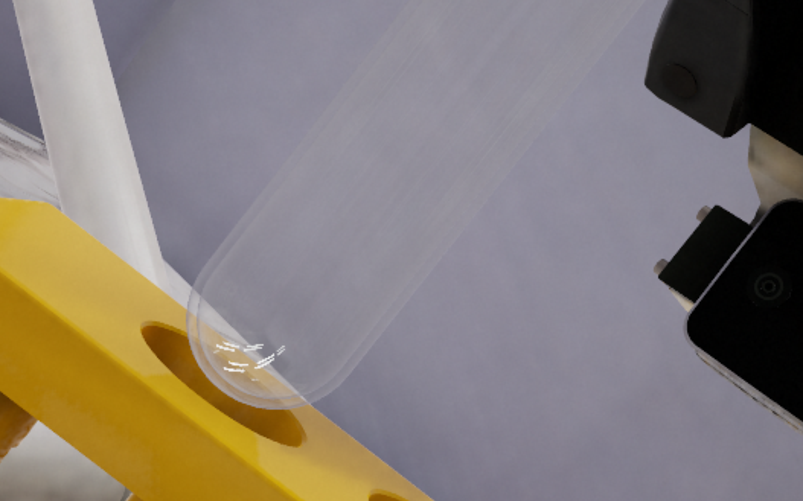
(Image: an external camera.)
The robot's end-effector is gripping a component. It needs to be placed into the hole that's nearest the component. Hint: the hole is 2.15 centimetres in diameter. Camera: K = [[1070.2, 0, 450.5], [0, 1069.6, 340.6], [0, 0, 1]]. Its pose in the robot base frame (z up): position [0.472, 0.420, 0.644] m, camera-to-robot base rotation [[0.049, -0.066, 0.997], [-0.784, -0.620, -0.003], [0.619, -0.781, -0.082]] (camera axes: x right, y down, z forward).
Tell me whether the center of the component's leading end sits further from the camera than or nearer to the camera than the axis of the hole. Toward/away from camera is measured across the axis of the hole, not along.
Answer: Nearer
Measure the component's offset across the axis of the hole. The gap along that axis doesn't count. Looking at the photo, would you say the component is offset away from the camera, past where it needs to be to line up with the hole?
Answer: No
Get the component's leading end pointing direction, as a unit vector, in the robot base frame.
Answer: [-0.01, 0.00, -1.00]
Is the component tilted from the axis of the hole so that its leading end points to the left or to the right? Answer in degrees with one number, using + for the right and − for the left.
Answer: 0
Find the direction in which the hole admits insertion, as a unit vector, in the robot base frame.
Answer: [0.00, 0.00, -1.00]
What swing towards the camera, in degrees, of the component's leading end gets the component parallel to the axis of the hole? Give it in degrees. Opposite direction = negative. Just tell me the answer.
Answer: 0
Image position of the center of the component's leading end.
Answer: [224, 389]
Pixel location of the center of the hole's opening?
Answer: [225, 383]
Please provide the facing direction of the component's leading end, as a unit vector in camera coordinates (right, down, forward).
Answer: [-0.62, 0.78, 0.07]
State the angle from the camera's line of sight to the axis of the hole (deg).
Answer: 76
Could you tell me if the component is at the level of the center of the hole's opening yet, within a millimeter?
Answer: Yes
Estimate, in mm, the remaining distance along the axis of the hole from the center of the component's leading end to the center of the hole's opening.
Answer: 0.4 mm
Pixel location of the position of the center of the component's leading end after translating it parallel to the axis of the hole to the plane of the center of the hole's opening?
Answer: [222, 392]
